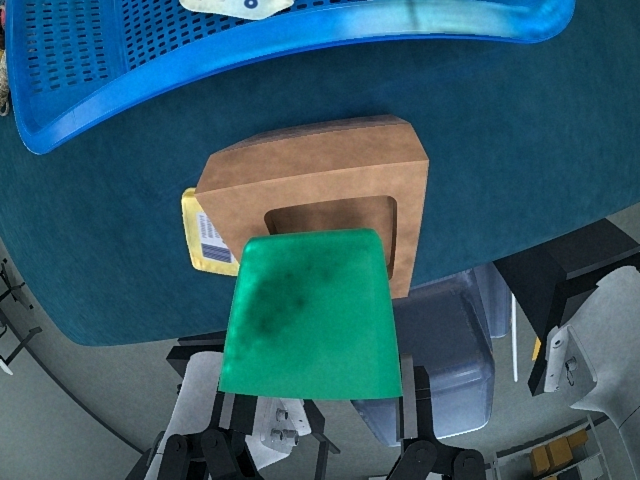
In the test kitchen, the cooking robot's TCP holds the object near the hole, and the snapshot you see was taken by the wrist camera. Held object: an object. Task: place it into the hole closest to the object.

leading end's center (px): (322, 264)
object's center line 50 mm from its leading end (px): (321, 363)
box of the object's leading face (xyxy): [244, 223, 377, 289]
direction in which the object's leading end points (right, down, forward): [0.01, -0.87, 0.49]
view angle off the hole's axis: 55°
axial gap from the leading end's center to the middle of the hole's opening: 6.7 mm
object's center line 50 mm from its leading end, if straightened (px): (324, 360)
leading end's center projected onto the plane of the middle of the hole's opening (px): (322, 253)
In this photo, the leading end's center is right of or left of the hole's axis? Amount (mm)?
left, 8.3 mm
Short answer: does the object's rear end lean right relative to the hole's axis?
no
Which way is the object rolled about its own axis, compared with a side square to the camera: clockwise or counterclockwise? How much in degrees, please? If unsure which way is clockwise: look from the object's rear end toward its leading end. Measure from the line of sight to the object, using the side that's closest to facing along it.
counterclockwise, 10°
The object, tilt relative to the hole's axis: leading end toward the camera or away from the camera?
toward
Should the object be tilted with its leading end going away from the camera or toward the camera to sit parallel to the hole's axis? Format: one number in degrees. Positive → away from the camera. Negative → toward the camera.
9
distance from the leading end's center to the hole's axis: 8.3 mm
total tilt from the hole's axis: 9°
